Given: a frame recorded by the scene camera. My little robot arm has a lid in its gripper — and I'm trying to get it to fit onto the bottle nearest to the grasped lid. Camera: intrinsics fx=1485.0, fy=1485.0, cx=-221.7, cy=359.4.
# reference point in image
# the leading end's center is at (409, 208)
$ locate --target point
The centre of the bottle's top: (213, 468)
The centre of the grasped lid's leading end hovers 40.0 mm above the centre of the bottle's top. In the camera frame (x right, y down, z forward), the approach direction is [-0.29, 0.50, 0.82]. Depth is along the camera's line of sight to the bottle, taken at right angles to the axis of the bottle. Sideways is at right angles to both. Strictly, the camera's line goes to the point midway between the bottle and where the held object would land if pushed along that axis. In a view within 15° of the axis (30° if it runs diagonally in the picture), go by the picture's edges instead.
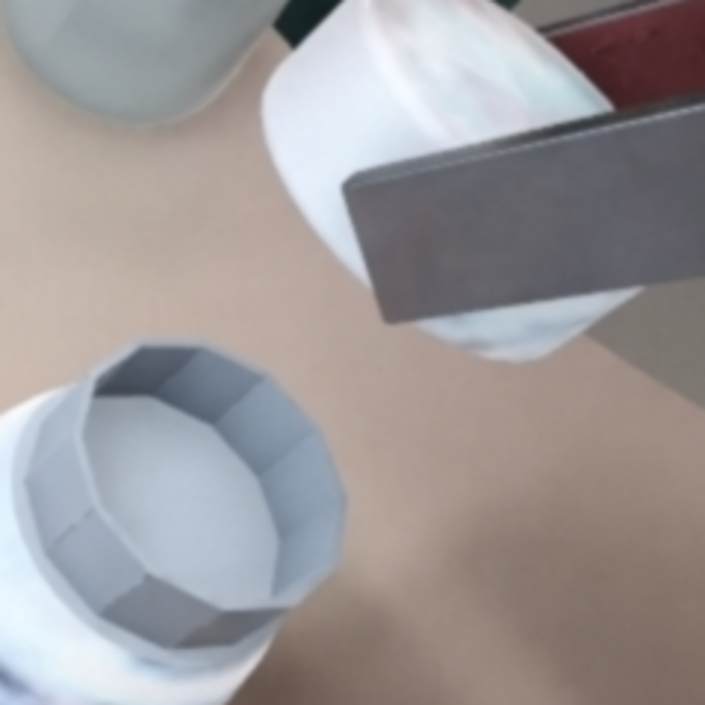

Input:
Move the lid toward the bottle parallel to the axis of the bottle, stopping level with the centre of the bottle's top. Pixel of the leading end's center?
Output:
(246, 356)

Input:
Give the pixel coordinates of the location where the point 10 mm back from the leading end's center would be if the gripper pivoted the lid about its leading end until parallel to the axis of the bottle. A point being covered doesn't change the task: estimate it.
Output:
(459, 162)

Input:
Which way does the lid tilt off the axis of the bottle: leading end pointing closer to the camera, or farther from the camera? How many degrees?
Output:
12° closer

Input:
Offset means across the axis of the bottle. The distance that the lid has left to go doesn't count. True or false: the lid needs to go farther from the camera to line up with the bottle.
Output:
False
